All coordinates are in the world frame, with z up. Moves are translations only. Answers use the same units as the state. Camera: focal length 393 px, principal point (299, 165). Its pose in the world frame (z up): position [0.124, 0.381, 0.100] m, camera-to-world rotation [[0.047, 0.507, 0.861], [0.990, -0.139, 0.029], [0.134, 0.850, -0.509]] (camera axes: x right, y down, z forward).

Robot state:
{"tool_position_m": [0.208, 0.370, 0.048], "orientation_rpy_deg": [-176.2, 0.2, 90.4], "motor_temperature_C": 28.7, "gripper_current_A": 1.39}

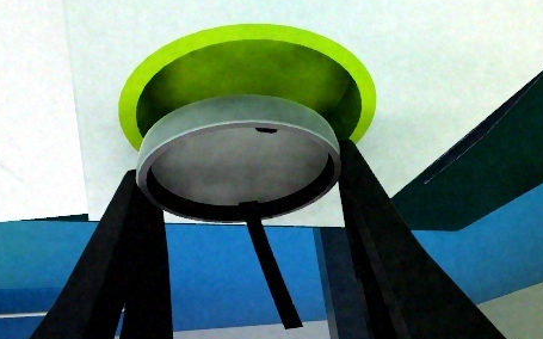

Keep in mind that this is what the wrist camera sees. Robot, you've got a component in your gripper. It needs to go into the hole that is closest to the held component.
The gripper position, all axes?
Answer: [0.208, 0.370, 0.048]
